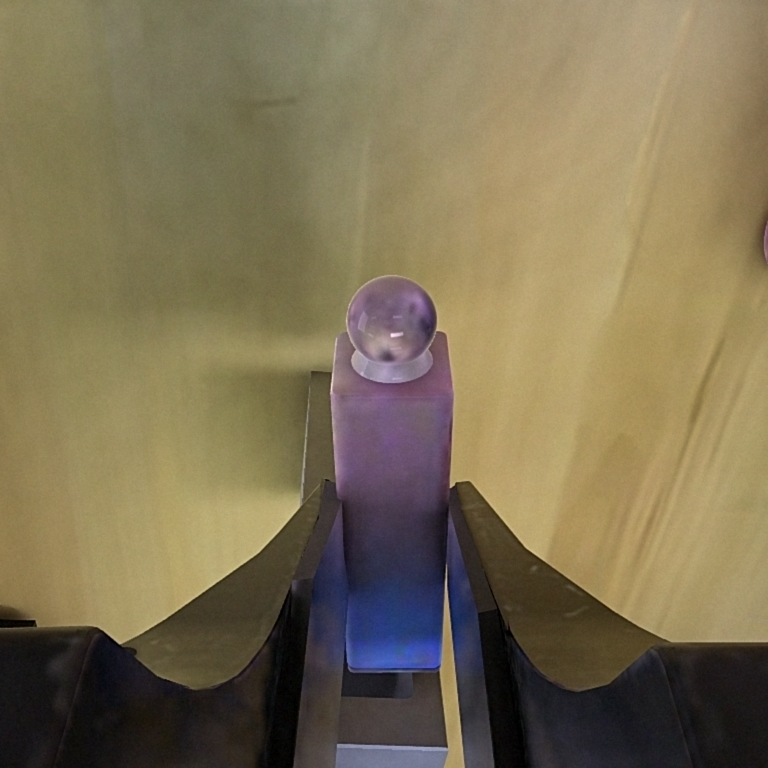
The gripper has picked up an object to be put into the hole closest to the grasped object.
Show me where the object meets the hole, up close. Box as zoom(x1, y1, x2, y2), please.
zoom(220, 280, 690, 750)
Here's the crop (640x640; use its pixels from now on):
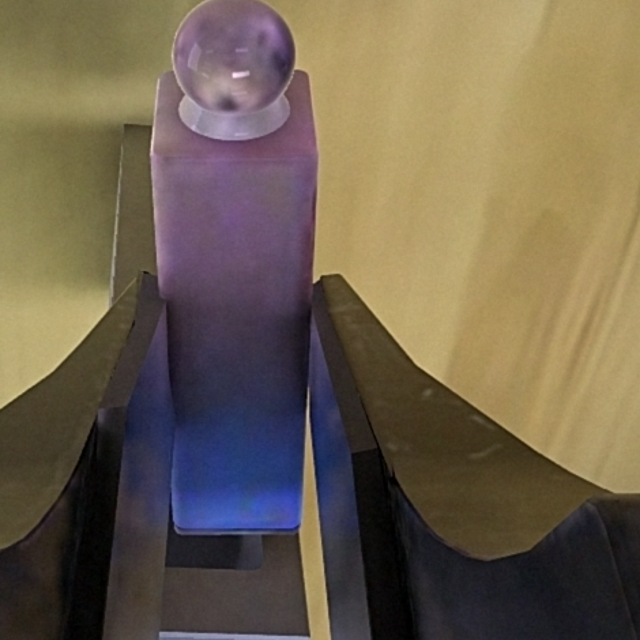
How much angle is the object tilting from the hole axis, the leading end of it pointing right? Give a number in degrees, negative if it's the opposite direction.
7
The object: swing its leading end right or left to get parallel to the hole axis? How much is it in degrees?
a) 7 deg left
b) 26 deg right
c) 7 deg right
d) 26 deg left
a
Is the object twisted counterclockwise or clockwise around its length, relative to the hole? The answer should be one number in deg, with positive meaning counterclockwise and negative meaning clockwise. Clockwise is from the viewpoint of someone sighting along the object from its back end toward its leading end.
-2
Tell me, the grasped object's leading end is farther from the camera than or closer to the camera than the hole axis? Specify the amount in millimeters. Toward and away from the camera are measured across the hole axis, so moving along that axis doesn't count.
closer, 0.2 mm
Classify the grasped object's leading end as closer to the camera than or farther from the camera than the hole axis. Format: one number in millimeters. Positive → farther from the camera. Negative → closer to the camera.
-0.2
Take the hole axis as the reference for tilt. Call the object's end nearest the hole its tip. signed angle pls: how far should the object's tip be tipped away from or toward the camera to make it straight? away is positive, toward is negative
-2°
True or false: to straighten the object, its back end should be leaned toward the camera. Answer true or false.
false
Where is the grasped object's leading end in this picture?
(237, 482)
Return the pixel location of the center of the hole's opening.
(198, 513)
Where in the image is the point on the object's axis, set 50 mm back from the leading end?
(235, 230)
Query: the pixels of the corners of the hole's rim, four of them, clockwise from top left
(138, 461), (256, 466), (264, 570), (135, 565)
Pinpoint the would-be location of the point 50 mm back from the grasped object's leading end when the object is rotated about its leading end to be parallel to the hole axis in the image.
(287, 230)
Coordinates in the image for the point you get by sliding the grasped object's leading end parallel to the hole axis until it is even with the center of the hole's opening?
(229, 521)
